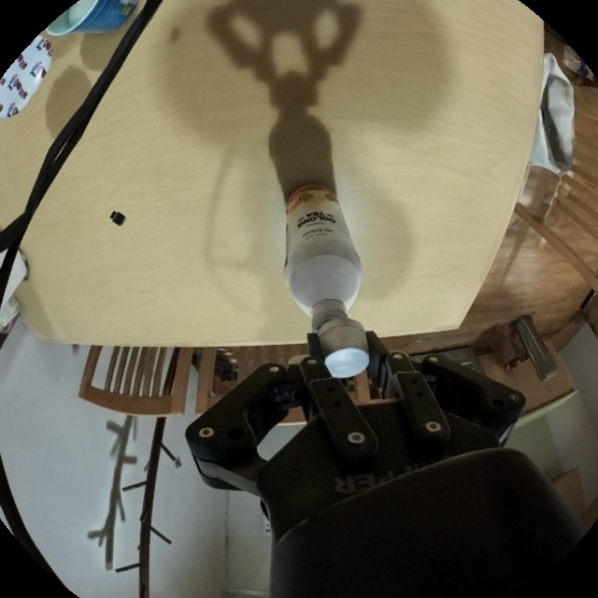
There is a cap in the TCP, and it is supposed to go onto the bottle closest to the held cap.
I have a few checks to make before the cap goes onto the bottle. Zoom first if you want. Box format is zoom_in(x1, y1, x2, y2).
zoom_in(280, 280, 390, 390)
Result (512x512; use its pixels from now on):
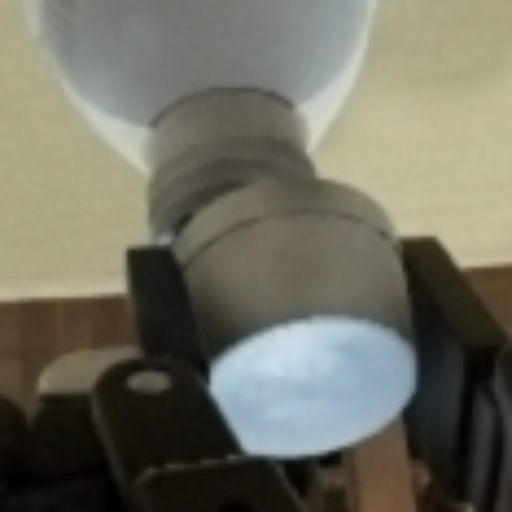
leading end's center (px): (283, 263)
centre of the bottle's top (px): (240, 251)
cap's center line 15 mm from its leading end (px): (298, 344)
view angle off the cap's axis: 47°
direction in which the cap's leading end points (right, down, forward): [-0.02, -0.60, 0.80]
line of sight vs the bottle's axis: 54°
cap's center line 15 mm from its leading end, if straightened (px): (296, 354)
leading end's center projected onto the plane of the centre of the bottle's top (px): (276, 219)
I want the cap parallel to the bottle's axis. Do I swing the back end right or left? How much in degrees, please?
2° left
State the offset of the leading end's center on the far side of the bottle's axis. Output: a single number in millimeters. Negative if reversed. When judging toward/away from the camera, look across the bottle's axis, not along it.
-6.5
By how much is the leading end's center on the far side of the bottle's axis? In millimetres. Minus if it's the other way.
-6.5
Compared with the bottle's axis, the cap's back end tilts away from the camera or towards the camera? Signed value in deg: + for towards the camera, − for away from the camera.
8
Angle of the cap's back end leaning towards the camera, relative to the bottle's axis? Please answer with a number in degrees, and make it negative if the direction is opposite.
8
